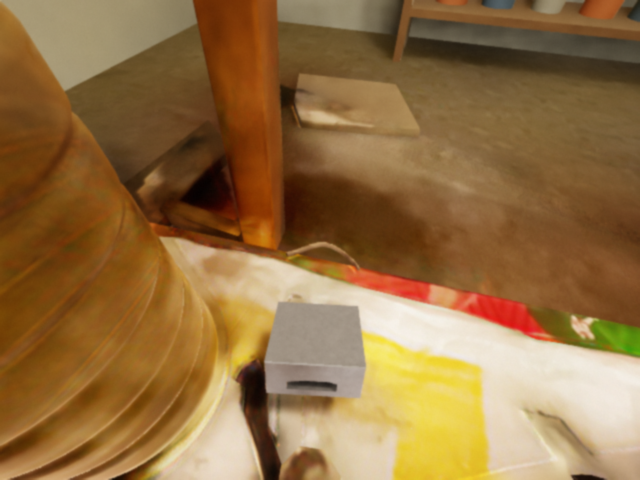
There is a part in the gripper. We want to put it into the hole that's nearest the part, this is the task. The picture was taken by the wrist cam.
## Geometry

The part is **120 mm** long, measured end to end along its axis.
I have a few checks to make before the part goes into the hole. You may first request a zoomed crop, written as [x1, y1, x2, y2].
[210, 300, 390, 480]
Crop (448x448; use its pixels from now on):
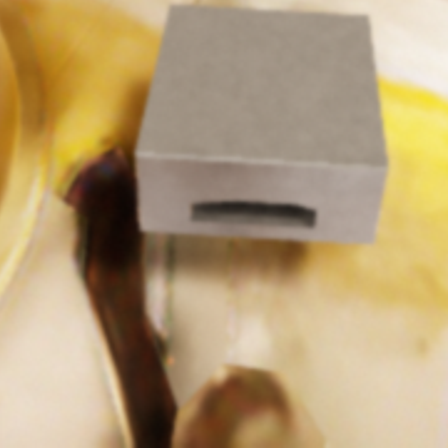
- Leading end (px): [250, 372]
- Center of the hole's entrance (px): [253, 213]
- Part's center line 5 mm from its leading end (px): [249, 406]
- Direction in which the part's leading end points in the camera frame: [0.00, -0.10, 1.00]
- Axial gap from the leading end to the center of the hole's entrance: 22 mm
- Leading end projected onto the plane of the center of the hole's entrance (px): [258, 209]
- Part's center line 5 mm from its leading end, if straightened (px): [248, 418]
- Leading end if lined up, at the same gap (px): [243, 376]
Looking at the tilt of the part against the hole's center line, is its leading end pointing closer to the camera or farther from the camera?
Farther
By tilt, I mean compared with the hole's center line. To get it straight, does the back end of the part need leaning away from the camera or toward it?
Away from the camera
